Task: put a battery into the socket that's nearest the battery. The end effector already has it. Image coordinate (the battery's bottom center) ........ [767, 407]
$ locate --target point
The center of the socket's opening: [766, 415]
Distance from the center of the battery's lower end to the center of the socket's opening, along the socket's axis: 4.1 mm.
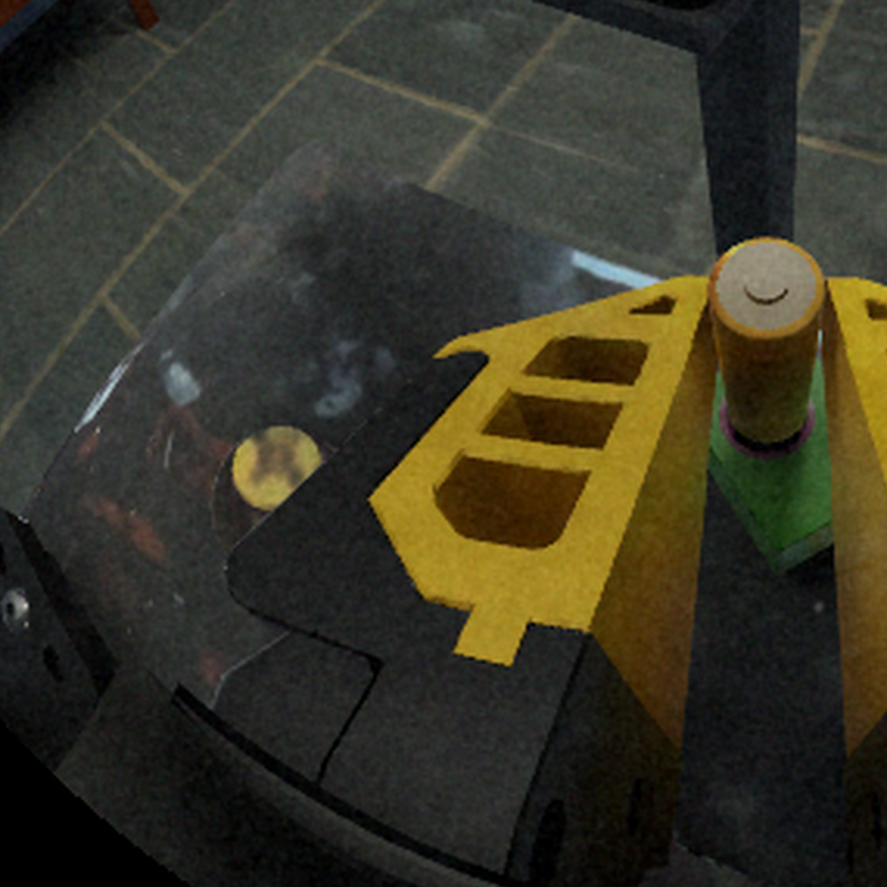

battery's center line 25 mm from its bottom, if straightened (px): [767, 349]
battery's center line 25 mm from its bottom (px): [767, 357]
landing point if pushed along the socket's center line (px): [768, 414]
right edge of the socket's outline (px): [808, 414]
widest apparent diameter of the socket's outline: 83 px
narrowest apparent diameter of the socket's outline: 74 px
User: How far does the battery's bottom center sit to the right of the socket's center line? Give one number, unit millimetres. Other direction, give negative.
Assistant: 0
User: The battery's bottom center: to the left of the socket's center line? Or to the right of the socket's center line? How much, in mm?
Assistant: 0 mm
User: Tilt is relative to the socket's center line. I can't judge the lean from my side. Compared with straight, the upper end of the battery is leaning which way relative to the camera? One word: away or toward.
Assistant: toward
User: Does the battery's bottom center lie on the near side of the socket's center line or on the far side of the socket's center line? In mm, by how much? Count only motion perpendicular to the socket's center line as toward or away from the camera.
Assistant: 0 mm
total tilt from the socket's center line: 3 degrees
